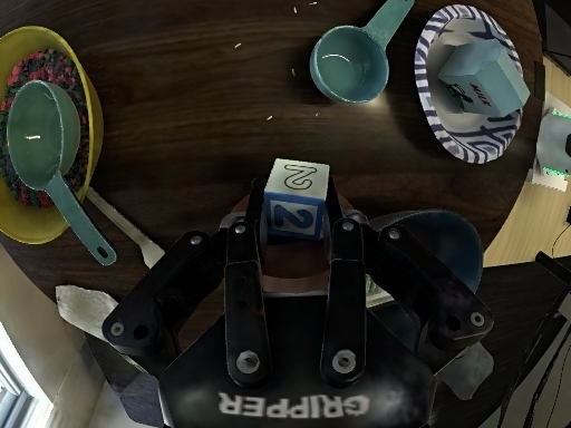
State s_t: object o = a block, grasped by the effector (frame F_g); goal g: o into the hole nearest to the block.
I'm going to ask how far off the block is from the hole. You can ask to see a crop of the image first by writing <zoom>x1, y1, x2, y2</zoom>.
<zoom>220, 140, 350, 270</zoom>
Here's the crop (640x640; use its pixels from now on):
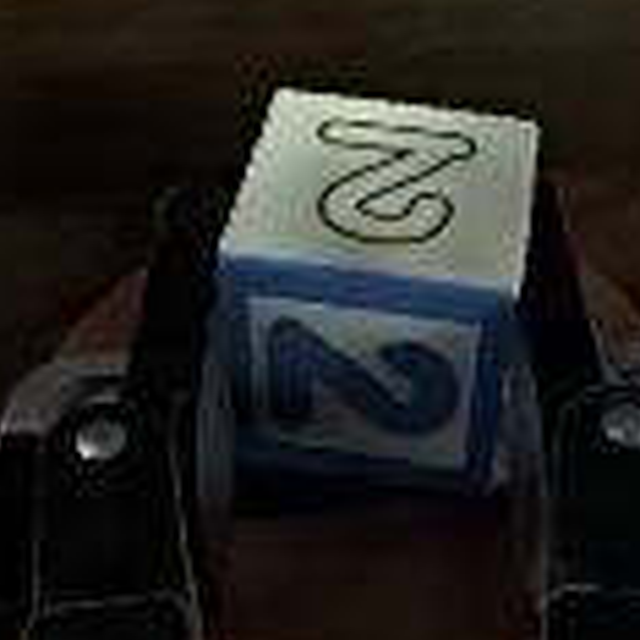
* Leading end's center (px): (376, 383)
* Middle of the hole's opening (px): (354, 400)
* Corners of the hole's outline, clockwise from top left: (211, 329), (452, 294), (516, 480), (238, 524)
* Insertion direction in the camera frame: [0.06, 0.73, 0.68]
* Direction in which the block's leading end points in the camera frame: [-0.01, 0.71, 0.70]
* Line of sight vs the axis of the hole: 45°
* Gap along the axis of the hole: 2.7 mm
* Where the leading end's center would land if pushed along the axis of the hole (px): (377, 400)
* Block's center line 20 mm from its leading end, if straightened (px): (370, 251)

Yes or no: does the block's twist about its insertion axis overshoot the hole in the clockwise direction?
Yes

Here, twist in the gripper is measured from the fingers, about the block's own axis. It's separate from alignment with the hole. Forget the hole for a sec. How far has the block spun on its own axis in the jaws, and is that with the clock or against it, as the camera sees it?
10 degrees with the clock

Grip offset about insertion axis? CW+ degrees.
+10°

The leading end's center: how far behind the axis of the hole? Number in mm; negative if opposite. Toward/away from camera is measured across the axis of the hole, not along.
-0.2

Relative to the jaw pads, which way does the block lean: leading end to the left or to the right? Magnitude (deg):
3° left

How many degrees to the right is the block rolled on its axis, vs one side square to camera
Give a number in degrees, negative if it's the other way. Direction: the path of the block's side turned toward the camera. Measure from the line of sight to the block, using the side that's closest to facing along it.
-6

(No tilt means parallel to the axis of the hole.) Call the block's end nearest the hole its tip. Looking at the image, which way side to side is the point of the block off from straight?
Left

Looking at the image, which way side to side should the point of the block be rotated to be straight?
Right
